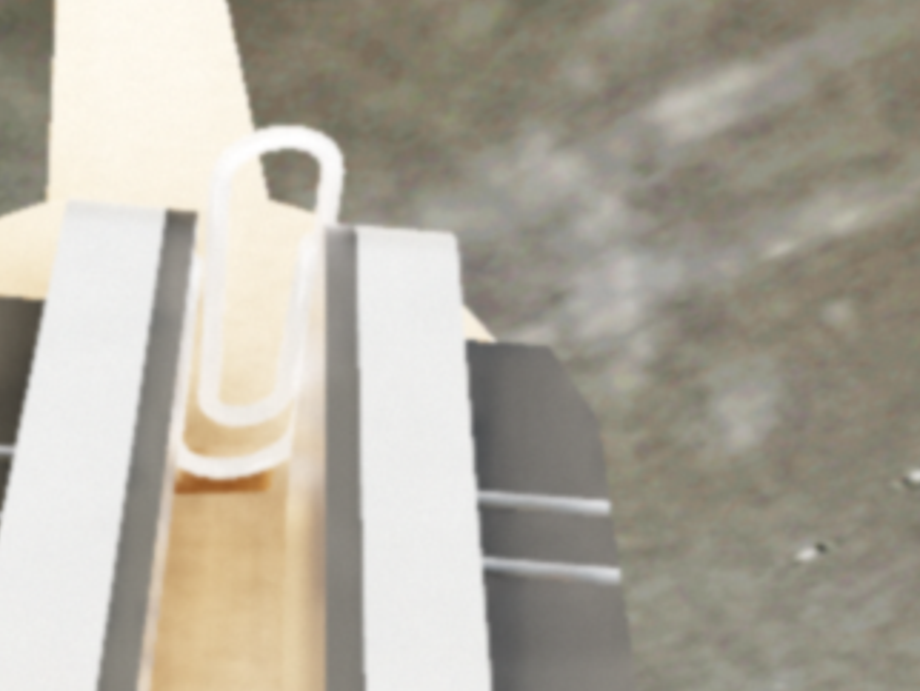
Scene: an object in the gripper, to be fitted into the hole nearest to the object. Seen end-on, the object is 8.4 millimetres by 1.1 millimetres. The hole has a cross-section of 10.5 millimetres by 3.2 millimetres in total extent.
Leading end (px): [232, 473]
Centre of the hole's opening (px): [182, 470]
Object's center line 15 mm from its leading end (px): [250, 312]
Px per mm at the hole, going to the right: 17.2
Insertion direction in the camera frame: [-0.08, 0.71, 0.70]
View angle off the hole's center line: 35°
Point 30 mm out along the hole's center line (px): [227, 116]
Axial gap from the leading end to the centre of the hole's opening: 1 mm
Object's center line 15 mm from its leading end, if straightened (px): [256, 311]
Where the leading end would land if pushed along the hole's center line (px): [230, 481]

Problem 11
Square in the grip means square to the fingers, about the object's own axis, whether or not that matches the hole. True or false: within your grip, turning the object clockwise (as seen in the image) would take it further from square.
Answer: False

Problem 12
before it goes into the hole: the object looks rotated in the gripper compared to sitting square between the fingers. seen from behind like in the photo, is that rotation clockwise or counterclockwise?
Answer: counterclockwise

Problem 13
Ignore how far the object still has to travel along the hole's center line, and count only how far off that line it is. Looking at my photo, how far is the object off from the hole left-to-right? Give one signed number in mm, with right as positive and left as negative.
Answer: +3 mm

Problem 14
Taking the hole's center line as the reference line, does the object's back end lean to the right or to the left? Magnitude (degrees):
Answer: 1° left

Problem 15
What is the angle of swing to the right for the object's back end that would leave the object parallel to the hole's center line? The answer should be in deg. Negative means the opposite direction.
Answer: 1

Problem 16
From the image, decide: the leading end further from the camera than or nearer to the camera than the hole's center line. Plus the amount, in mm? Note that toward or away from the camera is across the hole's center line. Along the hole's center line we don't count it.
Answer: 0 mm

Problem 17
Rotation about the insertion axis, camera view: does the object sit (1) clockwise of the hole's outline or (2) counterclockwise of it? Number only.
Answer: 2
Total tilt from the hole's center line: 1°
